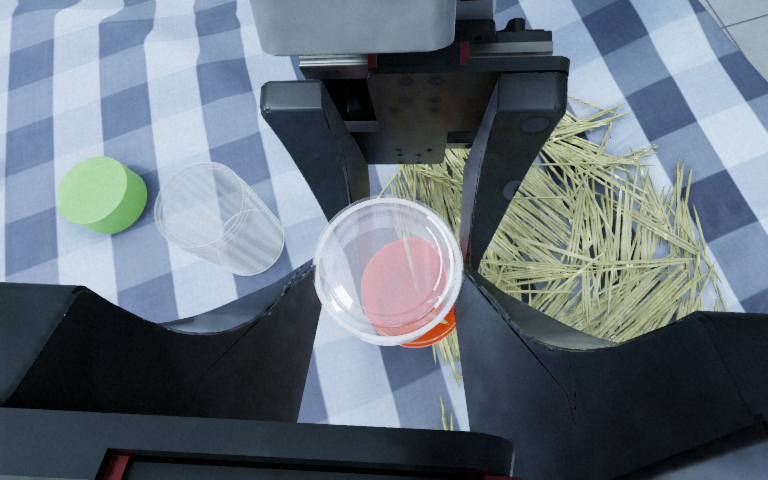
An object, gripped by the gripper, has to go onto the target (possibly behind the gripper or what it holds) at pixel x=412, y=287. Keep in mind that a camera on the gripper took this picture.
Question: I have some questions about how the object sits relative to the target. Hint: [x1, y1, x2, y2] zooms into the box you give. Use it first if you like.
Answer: [270, 180, 520, 430]
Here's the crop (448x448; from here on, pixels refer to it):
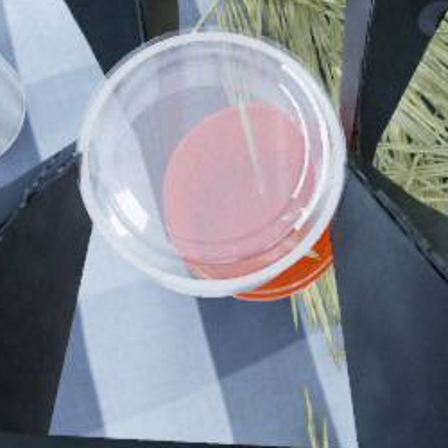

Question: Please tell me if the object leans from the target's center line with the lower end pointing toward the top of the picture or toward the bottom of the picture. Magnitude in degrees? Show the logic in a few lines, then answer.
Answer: Lower end at (211,184)
30 mm back along its center line: (210,150)
If it were straight, that would be at (196,150)
The difference has a component of 0.4 px toward the bottom of the picture
At about 5.36 px/mm, that's 0.4 / 5.36 = 0.1 mm
Its top leans asin(0.1 / 30) = 0° that way
So: 0 degrees

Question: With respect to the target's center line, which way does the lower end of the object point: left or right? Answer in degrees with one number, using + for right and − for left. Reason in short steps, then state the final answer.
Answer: Lower end at (211,184)
30 mm back along its center line: (210,150)
If it were straight, that would be at (196,150)
The difference has a component of 14.0 px right
At about 5.49 px/mm, that's 14.0 / 5.49 = 2.6 mm
Its top leans asin(2.6 / 30) = 5° that way, so its lower end points left
So: -5

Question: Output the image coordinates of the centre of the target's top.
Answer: (256,193)

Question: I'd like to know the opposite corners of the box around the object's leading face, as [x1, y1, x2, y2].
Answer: [102, 81, 321, 297]

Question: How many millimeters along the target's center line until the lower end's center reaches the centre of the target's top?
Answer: Hard to tell from nearly end-on: roughly 9 to 27 mm. A look from the side would help.

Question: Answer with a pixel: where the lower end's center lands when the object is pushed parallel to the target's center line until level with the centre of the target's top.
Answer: (216,195)

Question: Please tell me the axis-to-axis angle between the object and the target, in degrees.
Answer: 5
